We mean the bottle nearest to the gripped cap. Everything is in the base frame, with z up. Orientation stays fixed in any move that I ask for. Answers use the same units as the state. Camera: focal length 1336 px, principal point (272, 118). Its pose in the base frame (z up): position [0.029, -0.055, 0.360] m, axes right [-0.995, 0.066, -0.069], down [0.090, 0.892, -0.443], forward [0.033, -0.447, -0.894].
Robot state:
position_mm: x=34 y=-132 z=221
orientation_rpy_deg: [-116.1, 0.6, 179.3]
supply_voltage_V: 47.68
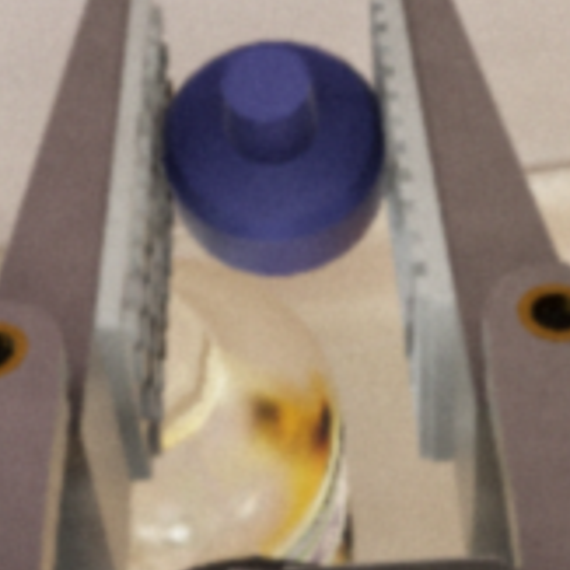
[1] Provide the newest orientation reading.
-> [-116.1, 0.6, 179.3]
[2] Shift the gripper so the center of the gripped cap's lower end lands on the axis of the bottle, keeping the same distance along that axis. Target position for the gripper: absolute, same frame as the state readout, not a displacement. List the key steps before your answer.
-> Now at x=34 y=-132 z=221
Move by x=22 y=11 z=0
x: 34 + 22 = 56
y: -132 + 11 = -121
z: 221 + 0 = 221
So: x=56 y=-121 z=221
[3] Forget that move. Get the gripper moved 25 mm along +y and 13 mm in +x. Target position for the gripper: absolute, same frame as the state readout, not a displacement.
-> x=47 y=-107 z=221
